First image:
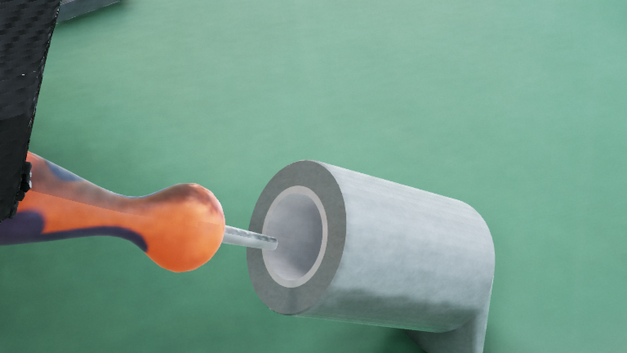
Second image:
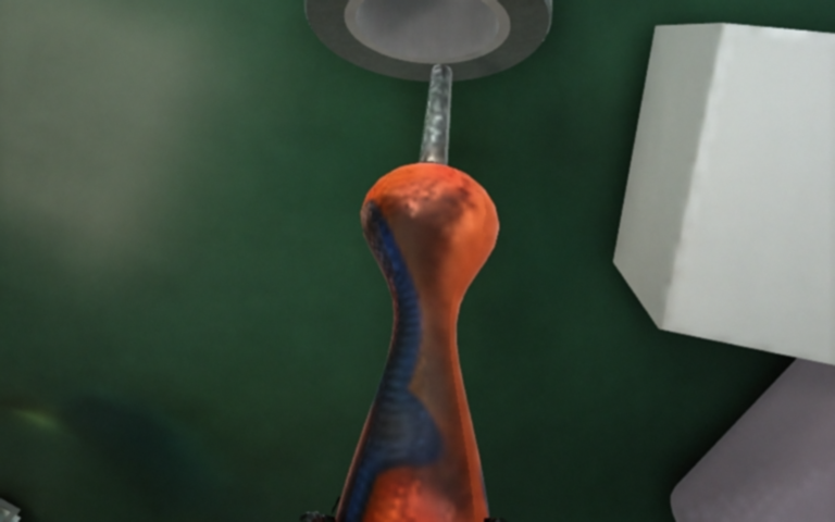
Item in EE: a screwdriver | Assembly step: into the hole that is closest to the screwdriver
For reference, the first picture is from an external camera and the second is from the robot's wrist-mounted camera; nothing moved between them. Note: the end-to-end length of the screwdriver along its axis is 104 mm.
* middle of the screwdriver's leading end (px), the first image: [274, 244]
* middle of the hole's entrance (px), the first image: [293, 235]
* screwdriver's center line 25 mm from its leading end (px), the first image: [182, 228]
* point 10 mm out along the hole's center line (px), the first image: [260, 229]
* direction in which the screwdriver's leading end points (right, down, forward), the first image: [0.76, 0.19, 0.63]
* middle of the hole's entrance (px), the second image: [427, 24]
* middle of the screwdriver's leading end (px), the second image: [441, 67]
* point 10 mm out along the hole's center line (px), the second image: [423, 84]
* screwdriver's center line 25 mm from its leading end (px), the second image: [431, 224]
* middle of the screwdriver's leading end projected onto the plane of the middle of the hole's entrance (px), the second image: [444, 31]
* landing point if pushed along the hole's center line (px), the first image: [295, 247]
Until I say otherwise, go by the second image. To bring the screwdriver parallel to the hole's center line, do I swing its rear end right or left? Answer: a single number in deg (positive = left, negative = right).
0
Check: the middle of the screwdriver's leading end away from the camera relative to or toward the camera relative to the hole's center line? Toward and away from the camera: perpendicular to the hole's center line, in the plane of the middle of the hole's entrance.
away
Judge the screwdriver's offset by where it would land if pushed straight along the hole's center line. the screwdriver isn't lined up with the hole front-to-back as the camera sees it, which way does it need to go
forward, toward the camera
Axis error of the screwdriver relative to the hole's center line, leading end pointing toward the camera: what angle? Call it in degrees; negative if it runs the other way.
+1
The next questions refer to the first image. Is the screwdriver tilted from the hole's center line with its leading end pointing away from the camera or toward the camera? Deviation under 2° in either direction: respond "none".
none
